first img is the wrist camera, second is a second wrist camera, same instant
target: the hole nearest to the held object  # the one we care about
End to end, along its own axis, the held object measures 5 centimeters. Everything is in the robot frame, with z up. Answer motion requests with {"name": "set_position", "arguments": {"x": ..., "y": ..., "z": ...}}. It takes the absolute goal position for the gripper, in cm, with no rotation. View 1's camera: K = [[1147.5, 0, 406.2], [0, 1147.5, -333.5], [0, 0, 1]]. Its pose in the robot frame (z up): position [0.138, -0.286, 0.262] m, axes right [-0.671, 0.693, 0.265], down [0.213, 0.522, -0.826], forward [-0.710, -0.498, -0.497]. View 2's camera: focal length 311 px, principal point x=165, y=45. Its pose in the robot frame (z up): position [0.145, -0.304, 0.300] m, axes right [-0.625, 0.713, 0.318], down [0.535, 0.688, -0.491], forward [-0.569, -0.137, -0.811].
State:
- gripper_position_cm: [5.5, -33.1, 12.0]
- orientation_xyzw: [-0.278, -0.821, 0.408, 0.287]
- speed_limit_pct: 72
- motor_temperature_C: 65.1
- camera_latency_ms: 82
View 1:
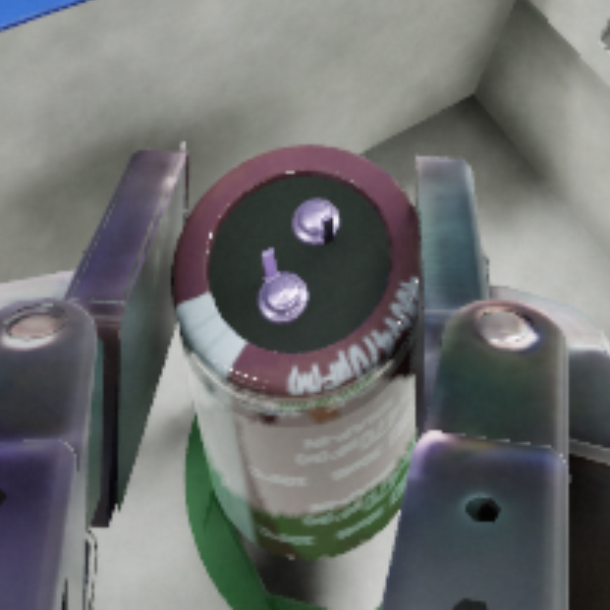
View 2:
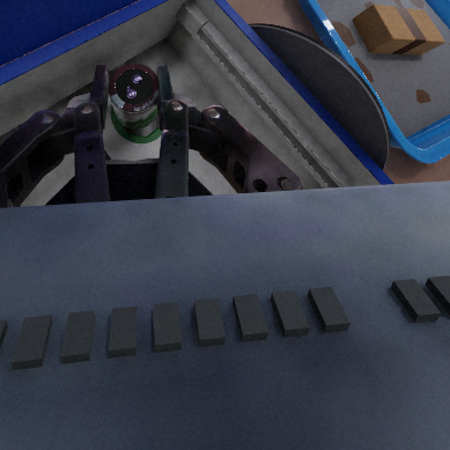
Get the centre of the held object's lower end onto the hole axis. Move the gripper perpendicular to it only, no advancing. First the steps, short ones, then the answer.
Now at [5.5, -33.1, 12.0]
Move by [-0.2, 0.4, 0.0]
x: 5.5 - 0.2 = 5.3
y: -33.1 + 0.4 = -32.7
z: 12.0 + 0.0 = 12.0
Answer: {"name": "set_position", "arguments": {"x": 5.3, "y": -32.7, "z": 12.0}}
